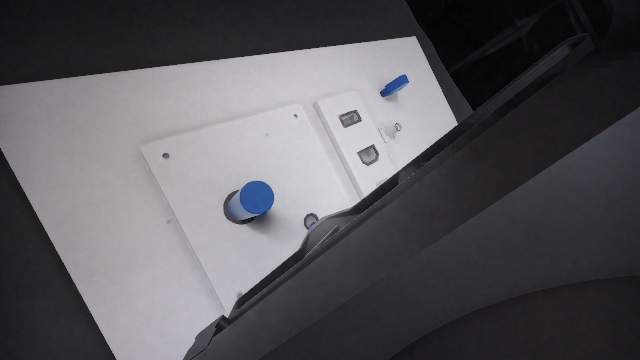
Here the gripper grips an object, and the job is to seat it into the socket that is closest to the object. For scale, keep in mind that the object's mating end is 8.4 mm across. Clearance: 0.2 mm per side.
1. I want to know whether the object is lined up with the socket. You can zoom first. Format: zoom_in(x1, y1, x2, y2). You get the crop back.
zoom_in(280, 170, 380, 270)
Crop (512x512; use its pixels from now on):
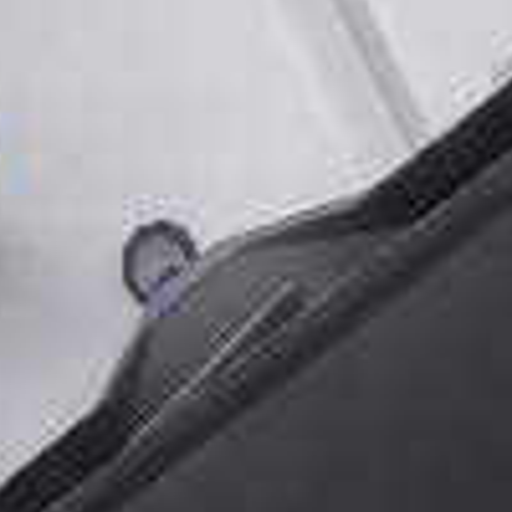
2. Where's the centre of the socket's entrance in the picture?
x=162, y=266
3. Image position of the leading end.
x=177, y=295
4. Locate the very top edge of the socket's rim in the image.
x=159, y=234
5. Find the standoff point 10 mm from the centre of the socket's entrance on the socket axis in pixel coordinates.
x=195, y=262
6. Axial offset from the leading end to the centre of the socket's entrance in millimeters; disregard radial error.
5.1 mm
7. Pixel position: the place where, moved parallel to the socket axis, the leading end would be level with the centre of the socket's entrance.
x=160, y=296
